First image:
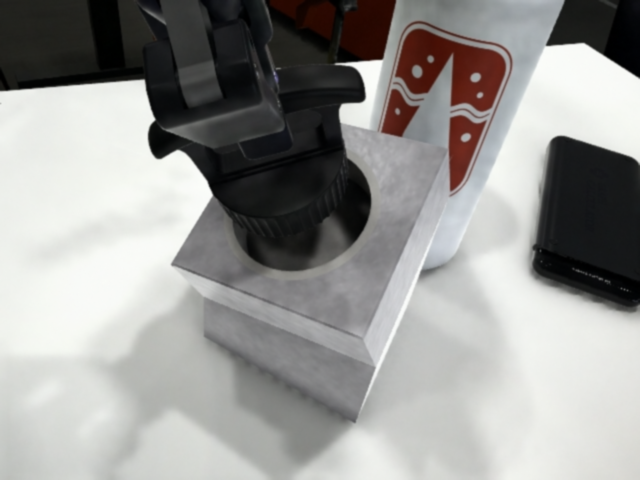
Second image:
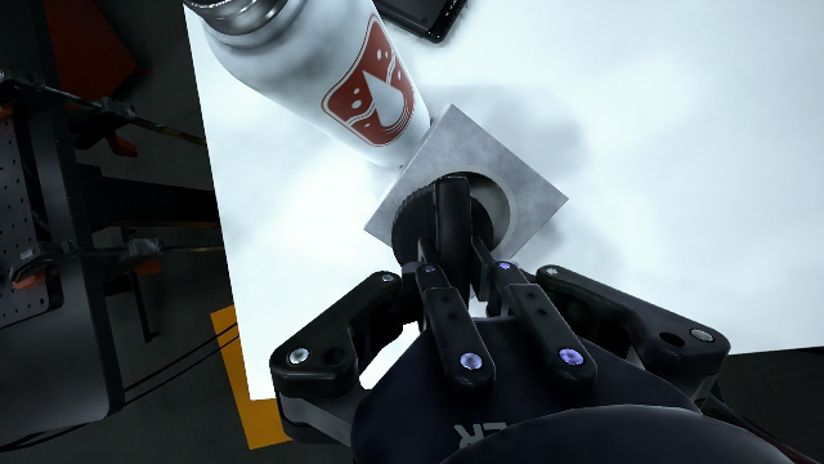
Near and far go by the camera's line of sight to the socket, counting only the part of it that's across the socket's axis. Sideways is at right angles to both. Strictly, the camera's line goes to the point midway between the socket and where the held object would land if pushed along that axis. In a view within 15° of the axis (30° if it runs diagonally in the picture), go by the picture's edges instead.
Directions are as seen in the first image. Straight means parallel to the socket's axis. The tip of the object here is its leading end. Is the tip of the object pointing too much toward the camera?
No

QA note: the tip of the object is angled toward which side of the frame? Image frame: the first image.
Left

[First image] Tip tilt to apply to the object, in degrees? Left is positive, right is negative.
-2°

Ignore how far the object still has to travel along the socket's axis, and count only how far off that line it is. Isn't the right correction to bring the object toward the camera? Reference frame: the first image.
Yes

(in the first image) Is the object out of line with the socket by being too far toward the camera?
No

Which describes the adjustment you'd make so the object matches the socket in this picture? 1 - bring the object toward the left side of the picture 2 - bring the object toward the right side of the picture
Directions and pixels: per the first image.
2

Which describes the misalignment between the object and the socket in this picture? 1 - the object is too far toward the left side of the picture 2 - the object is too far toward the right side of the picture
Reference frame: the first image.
1

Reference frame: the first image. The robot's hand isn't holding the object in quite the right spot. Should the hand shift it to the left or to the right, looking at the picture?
It should shift it to the right.
